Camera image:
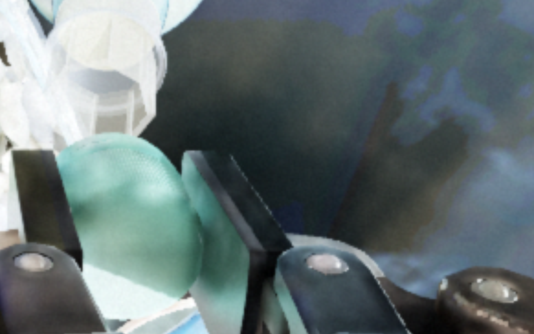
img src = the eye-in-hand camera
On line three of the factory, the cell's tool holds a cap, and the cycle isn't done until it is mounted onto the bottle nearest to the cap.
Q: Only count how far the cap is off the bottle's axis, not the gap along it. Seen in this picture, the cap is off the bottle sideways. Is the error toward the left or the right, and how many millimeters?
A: Toward the right, 3.2 mm

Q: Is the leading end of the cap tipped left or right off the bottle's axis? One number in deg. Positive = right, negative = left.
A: -11

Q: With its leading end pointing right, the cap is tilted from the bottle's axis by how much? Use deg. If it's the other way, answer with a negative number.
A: -11

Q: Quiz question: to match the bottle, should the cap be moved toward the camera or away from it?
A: Toward it

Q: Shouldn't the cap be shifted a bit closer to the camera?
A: Yes

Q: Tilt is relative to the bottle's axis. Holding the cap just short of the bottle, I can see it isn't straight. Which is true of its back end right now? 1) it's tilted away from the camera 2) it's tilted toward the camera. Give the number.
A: 2

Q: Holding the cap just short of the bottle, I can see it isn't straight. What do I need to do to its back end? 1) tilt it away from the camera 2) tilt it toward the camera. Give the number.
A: 1
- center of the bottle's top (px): (98, 105)
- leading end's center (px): (107, 196)
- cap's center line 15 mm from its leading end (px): (122, 237)
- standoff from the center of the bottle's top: 14.8 mm
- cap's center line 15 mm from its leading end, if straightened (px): (102, 253)
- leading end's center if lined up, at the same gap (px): (93, 152)
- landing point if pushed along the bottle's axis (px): (111, 148)
